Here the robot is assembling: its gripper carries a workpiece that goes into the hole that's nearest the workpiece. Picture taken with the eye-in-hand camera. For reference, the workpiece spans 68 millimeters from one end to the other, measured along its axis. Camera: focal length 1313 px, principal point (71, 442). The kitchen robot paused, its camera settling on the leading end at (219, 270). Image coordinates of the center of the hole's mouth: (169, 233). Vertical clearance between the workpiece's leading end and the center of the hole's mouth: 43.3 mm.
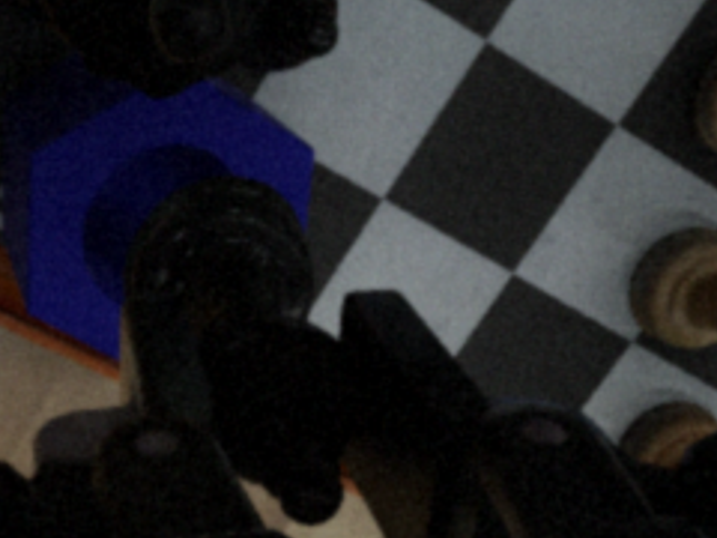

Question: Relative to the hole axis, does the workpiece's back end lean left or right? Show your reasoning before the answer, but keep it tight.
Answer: Leading end at (219, 270)
50 mm back along its center line: (281, 423)
If it were straight, that would be at (321, 408)
The difference has a component of 38.7 px left
At about 8.11 px/mm, that's 38.7 / 8.11 = 4.8 mm
Its back end leans asin(4.8 / 50) = 6° that way, so its leading end points right
So: left

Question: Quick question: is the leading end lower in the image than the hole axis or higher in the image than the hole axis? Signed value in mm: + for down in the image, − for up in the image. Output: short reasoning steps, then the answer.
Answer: Leading end at (219, 270), hole at (169, 233)
Gap along the axis ≈ 43.3 mm
Pushed straight in, it lands at (162, 192)
Its miss has a component of 40.9 px up in the image
Scale that way ≈ 5.3 px/mm
Offset = 40.9 / 5.3 = 7.7 mm
So: -7.7

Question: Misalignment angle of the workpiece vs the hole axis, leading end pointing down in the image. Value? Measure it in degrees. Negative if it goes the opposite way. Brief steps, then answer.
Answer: Leading end at (219, 270)
50 mm back along its center line: (281, 423)
If it were straight, that would be at (321, 408)
The difference has a component of 13.4 px down in the image
At about 7.59 px/mm, that's 13.4 / 7.59 = 1.8 mm
Its back end leans asin(1.8 / 50) = 2° that way, so its leading end points up in the image
So: -2
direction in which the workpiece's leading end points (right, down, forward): [-0.05, -0.48, 0.88]
